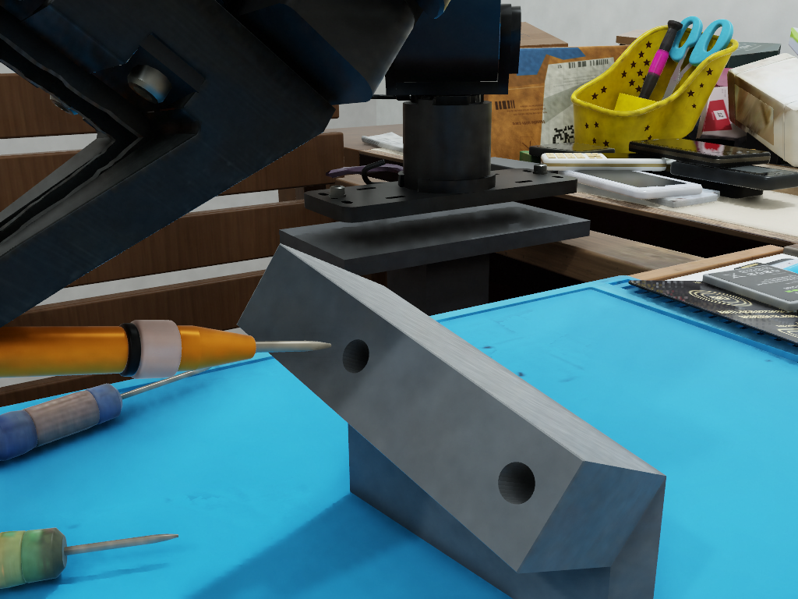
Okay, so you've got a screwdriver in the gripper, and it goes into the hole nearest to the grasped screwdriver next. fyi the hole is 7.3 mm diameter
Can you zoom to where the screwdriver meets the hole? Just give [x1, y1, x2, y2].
[200, 230, 390, 420]
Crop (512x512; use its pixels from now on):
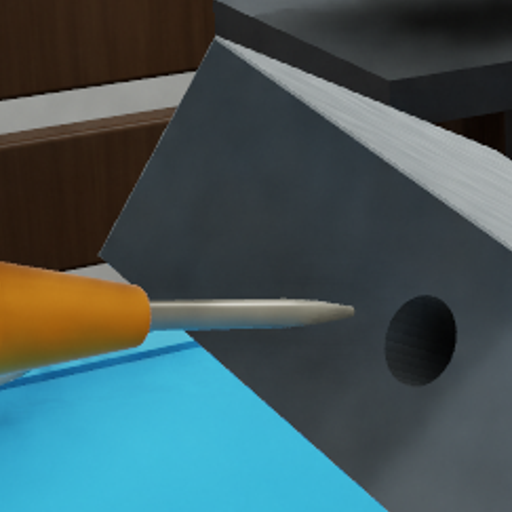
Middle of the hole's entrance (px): x=420, y=340
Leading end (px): x=351, y=311
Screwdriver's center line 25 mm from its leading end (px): x=47, y=318
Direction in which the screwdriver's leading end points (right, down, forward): [0.79, 0.02, 0.61]
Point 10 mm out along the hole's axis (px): x=336, y=317
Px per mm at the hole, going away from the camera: 9.6
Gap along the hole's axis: 0.7 cm
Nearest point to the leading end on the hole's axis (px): x=363, y=325
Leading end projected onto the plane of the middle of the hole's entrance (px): x=408, y=328
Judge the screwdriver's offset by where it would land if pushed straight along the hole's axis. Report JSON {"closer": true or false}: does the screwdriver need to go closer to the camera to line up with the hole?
{"closer": true}
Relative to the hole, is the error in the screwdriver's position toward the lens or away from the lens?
Away from the lens
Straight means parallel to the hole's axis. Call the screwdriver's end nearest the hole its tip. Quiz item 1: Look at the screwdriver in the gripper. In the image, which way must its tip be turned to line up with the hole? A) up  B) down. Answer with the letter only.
B
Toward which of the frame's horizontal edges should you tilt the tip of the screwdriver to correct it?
Toward the bottom edge
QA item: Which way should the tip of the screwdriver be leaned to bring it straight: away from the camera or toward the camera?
The tip should be leaned 13.5° away from the camera.
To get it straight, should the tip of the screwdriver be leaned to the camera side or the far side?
Lean it 13.5° to the far side.
